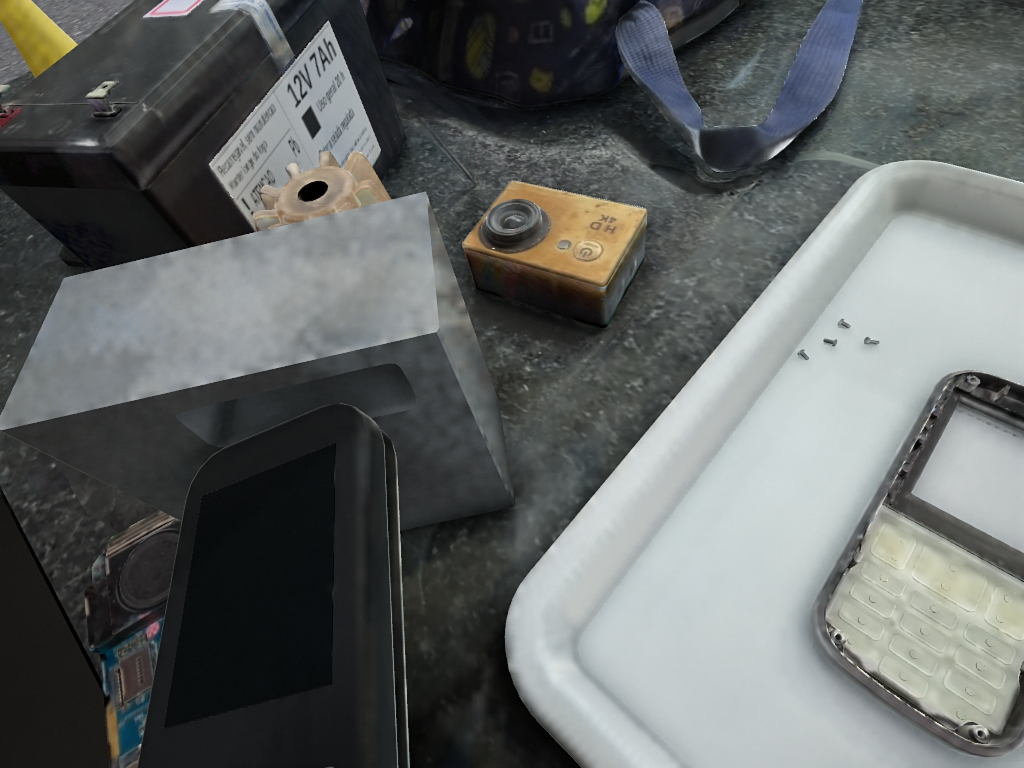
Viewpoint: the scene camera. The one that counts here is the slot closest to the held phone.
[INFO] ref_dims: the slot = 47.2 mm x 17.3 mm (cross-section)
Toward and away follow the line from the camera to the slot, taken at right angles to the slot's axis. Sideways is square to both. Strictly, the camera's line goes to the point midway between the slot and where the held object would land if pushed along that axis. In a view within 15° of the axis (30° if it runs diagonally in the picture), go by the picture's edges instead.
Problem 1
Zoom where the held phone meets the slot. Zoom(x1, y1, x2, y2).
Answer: zoom(60, 158, 670, 768)
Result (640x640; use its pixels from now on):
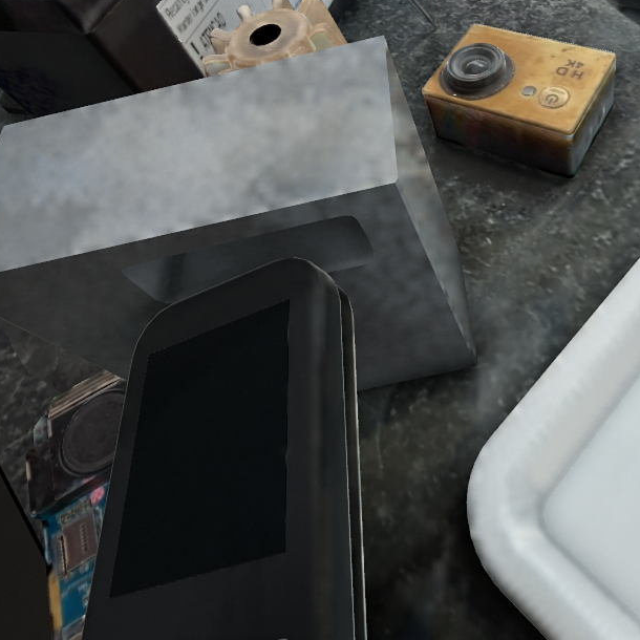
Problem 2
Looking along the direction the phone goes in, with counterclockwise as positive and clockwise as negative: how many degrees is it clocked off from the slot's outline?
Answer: 13.4°
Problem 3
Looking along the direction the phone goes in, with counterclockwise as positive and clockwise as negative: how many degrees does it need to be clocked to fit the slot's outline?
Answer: -13.4°
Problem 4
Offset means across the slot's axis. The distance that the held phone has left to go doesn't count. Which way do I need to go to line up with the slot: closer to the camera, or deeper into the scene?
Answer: Closer to the camera.
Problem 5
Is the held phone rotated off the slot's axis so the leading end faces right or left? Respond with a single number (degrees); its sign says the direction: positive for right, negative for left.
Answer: -0.8
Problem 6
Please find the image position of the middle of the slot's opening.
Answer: (252, 263)
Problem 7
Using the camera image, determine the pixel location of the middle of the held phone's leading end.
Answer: (246, 292)
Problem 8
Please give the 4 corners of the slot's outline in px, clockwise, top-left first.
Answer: (111, 267), (353, 213), (381, 260), (167, 307)
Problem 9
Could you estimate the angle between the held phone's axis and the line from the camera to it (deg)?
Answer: 59.4
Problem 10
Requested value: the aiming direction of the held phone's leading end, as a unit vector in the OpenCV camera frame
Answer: [-0.17, -0.81, 0.56]
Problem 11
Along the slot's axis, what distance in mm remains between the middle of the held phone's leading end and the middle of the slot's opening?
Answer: 2.7 mm
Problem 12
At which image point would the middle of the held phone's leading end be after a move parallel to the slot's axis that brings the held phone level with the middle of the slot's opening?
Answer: (247, 281)
